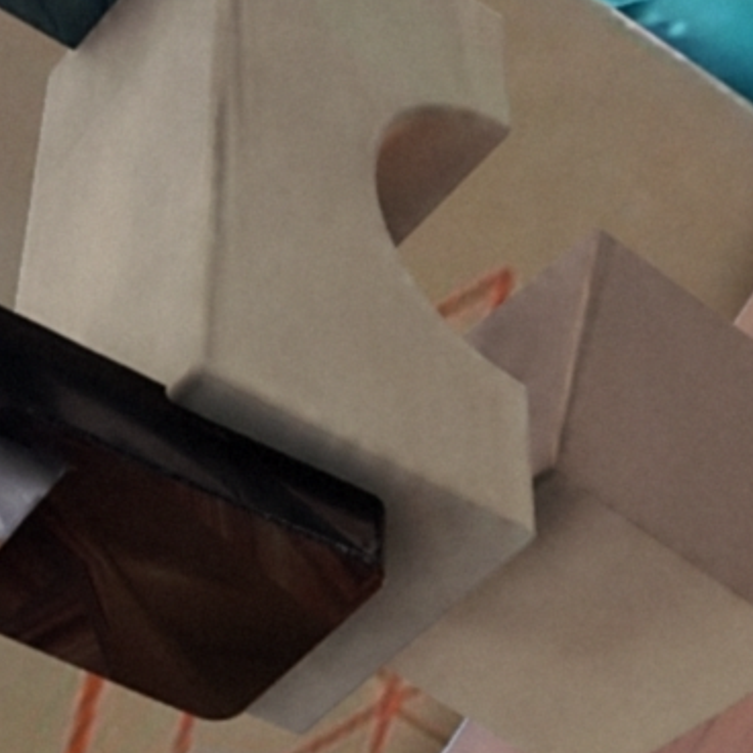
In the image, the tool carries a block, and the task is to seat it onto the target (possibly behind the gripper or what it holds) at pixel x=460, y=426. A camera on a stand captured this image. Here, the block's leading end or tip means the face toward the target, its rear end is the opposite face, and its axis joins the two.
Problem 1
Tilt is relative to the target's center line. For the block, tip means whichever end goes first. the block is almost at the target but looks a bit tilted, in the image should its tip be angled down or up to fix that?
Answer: its tip should be angled down.

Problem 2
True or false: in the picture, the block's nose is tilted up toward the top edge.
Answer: True

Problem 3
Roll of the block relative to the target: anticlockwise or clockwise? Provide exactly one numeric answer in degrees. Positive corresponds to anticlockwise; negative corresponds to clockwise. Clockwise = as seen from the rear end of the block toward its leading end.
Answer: +7

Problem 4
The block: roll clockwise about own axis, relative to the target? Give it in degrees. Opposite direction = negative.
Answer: -7

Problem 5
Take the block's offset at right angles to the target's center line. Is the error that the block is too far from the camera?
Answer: No

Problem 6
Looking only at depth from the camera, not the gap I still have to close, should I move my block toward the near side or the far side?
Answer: Toward the far side.

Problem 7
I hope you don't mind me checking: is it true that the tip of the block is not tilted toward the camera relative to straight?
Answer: Yes

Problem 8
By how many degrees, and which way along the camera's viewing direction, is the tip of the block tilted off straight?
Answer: 7° away from the camera

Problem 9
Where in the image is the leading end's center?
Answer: (410, 356)

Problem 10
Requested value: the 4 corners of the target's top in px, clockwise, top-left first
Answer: (387, 391), (597, 216), (549, 467), (322, 637)

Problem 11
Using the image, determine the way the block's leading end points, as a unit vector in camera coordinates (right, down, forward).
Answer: [0.78, 0.41, 0.47]

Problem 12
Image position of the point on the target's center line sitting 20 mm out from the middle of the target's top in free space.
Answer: (268, 298)

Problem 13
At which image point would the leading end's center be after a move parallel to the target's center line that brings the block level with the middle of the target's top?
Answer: (485, 406)

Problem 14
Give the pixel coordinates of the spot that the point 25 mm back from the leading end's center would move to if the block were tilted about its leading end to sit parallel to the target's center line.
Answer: (159, 187)

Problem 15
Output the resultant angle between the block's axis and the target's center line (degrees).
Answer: 9 deg
